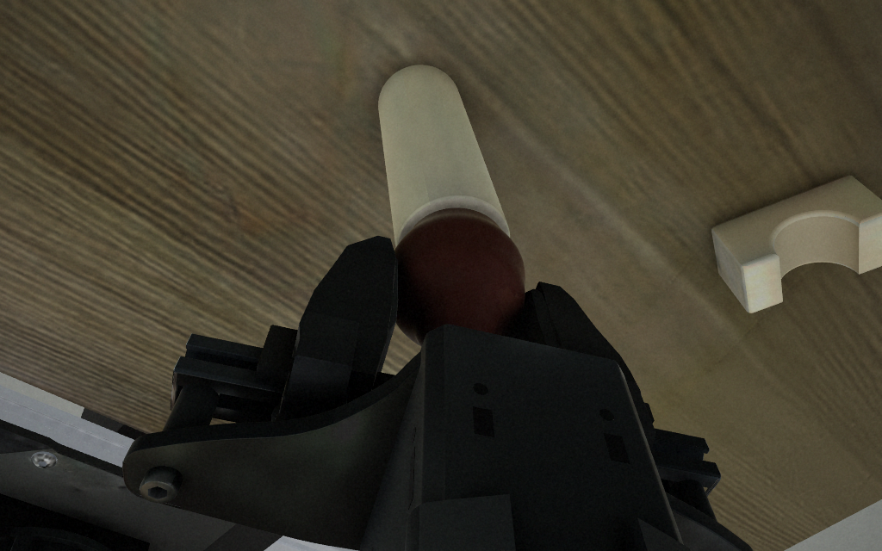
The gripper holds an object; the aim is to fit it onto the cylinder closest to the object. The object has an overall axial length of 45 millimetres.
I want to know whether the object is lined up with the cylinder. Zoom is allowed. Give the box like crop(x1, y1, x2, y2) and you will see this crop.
crop(320, 130, 570, 380)
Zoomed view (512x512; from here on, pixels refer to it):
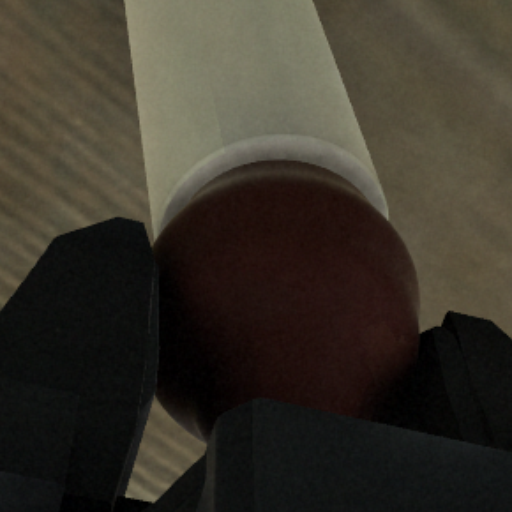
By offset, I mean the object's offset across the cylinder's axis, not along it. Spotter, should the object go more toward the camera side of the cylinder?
No
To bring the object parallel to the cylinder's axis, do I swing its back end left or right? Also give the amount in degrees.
right, 8°
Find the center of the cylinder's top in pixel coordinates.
[274, 241]
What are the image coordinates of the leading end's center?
[278, 246]
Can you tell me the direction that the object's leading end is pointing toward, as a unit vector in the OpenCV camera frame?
[0.01, -0.63, 0.78]
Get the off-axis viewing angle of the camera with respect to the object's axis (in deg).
37°
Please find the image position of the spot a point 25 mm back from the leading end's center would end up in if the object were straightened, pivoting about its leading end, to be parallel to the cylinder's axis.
[312, 381]
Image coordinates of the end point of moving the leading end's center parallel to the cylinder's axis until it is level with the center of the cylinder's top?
[274, 230]
